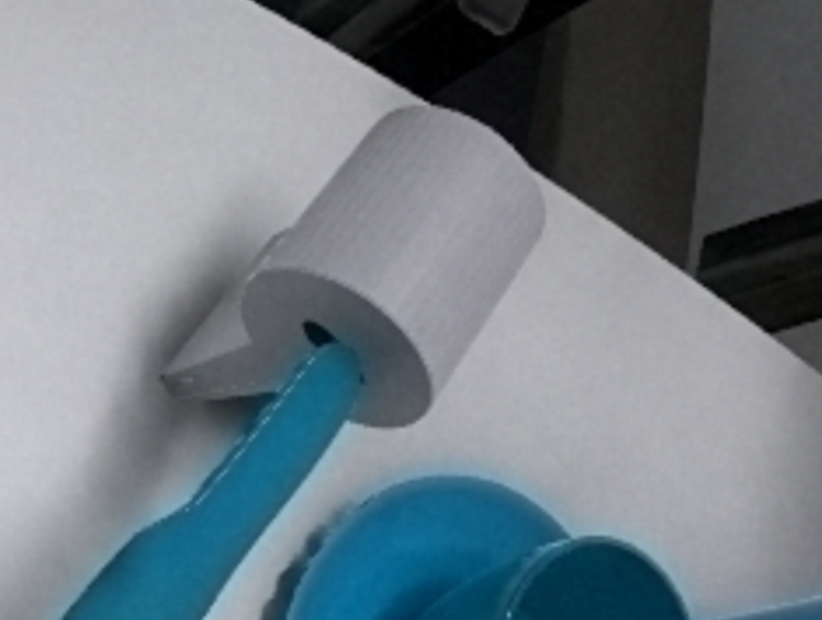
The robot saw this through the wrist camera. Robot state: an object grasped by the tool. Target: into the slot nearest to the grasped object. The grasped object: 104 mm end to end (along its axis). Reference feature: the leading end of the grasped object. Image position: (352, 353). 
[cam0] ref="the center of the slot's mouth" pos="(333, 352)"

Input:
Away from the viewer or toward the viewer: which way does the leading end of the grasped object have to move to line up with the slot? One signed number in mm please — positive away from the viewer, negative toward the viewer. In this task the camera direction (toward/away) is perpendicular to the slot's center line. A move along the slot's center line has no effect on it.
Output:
6.4
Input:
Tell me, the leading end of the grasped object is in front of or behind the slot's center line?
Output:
In front
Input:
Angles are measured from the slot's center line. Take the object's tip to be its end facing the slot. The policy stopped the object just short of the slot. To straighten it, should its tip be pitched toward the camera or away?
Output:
Its tip should be pitched toward the camera.
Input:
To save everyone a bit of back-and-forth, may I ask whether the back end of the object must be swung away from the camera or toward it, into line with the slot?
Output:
Away
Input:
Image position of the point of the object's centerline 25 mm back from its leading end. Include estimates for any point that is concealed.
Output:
(278, 449)
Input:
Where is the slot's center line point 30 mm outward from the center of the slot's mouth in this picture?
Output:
(238, 485)
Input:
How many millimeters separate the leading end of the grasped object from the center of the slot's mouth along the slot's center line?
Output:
2.1 mm
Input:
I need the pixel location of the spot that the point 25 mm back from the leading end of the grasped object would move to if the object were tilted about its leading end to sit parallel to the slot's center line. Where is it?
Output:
(272, 466)
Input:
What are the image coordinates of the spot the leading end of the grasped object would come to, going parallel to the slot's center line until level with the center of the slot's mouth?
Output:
(358, 344)
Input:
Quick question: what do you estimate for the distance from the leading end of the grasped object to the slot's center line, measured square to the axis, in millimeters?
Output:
6.9
